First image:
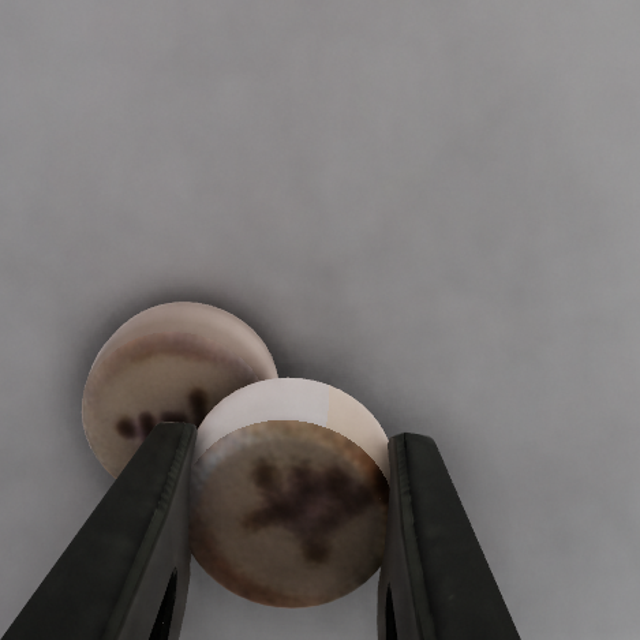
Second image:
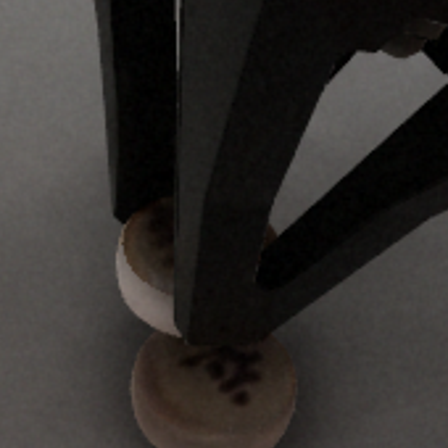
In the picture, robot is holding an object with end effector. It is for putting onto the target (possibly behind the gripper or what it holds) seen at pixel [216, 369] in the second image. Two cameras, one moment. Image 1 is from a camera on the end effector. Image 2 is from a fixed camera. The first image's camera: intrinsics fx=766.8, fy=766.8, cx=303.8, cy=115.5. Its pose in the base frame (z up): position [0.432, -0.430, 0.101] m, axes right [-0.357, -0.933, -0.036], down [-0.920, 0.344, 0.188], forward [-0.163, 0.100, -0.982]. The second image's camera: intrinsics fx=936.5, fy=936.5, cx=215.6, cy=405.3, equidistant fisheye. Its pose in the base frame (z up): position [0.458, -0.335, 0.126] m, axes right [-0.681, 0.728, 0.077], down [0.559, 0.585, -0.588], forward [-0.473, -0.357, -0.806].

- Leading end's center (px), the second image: [196, 283]
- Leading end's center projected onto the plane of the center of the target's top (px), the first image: [293, 450]
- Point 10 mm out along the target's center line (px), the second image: [221, 328]
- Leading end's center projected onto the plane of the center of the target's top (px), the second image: [195, 295]
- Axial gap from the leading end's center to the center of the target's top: 0.3 cm
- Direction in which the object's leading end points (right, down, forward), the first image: [0.04, -0.20, 0.98]
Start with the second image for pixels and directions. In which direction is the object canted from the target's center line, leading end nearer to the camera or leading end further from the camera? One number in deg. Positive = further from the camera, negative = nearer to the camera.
0
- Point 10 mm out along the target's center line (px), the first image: [159, 470]
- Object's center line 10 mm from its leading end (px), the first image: [286, 520]
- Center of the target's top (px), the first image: [175, 422]
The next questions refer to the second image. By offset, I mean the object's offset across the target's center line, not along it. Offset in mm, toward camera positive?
-15 mm
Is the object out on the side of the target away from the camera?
Yes
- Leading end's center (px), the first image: [292, 464]
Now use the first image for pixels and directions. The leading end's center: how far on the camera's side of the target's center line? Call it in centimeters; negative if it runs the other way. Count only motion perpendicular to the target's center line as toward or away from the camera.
-0.1
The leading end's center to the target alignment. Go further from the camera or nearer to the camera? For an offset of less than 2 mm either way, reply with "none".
none
